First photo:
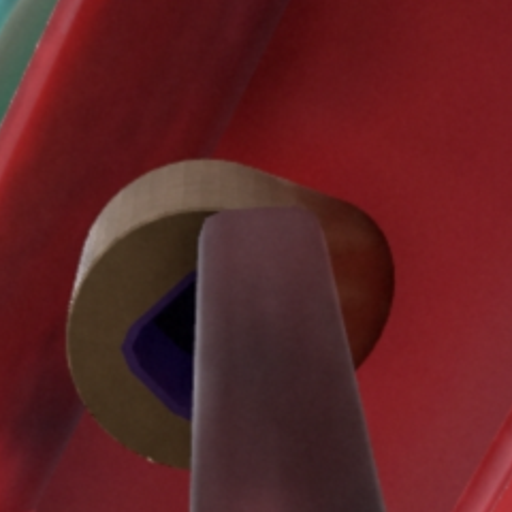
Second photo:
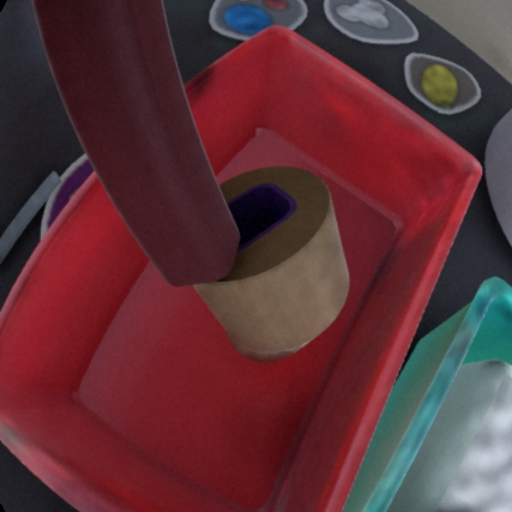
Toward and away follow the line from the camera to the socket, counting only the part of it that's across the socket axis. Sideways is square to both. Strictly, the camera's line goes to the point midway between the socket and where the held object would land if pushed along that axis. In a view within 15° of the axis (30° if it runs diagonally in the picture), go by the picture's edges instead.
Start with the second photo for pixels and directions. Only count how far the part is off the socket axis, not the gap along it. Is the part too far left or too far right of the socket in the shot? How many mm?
Left, 13.0 mm
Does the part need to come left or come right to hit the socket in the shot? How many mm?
Right, 13.0 mm
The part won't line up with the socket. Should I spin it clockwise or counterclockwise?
Spin it 40° counterclockwise.
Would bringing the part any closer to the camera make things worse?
Yes
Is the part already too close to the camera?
Yes
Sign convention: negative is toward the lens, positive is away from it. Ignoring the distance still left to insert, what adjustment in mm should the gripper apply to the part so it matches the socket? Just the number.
5.6
